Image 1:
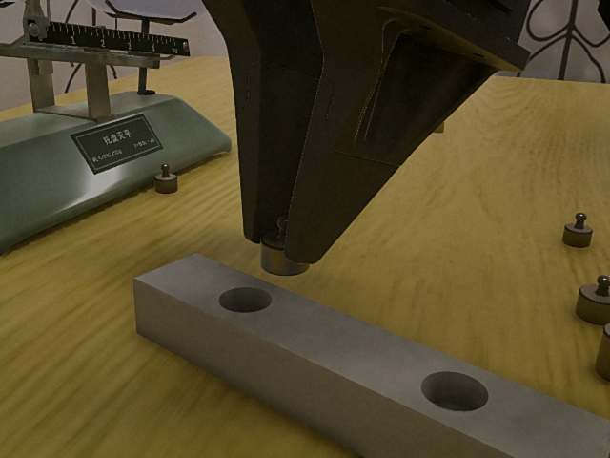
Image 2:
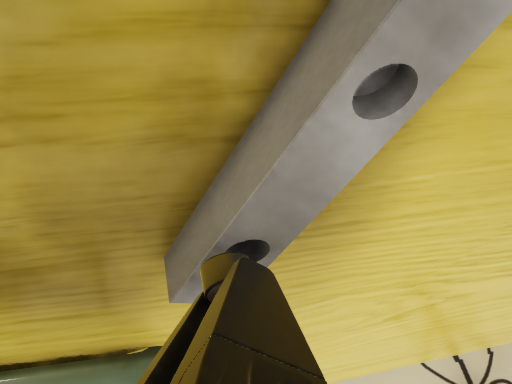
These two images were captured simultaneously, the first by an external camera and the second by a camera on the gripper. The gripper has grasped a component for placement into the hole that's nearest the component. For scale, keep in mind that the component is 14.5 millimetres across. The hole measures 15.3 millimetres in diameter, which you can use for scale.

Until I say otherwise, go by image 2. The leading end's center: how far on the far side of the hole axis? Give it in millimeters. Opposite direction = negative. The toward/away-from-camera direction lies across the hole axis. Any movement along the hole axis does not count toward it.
-10.6
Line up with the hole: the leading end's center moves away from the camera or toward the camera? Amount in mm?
10.6 mm away
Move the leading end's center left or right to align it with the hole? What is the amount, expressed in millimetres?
7.2 mm right
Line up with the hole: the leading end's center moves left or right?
right
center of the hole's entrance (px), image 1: (245, 299)
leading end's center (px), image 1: (285, 265)
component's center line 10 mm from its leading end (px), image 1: (286, 234)
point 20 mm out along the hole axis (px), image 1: (245, 235)
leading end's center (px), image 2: (224, 264)
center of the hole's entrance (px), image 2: (246, 253)
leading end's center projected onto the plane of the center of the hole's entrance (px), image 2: (219, 241)
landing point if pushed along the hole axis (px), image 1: (284, 290)
